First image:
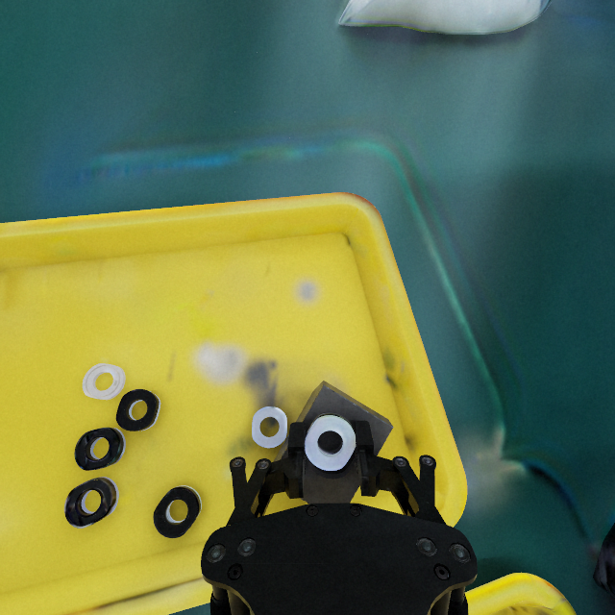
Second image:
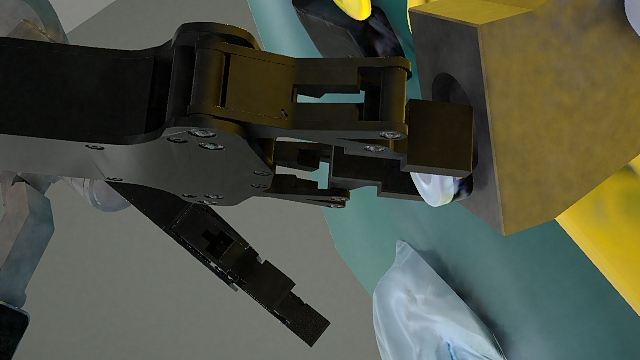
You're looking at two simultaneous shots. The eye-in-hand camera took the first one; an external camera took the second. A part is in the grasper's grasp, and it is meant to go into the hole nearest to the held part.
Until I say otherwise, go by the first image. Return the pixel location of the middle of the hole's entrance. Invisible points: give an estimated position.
(332, 450)

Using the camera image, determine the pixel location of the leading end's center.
(329, 437)

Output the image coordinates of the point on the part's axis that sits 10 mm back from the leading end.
(330, 444)

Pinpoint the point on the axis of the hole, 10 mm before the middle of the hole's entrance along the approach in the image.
(332, 457)

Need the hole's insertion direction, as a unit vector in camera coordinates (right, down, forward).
[0.05, 0.06, 1.00]

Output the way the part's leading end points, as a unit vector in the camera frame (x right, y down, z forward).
[0.04, 0.05, 1.00]

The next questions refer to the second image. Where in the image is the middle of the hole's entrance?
(453, 122)

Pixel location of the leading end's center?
(452, 152)

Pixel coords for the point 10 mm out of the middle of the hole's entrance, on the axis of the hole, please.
(423, 132)

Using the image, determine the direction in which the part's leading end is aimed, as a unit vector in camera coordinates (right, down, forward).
[0.94, -0.28, 0.19]

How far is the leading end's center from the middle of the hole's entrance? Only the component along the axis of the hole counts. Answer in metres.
0.0041 m

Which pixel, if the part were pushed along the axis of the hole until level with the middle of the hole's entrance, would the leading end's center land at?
(465, 148)

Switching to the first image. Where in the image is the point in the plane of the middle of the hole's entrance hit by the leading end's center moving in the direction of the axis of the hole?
(329, 435)

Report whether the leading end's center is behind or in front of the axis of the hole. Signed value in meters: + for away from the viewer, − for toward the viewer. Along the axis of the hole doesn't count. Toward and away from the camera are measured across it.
-0.0085

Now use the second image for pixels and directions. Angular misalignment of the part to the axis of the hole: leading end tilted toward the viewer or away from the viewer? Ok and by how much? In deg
toward, 0.8°
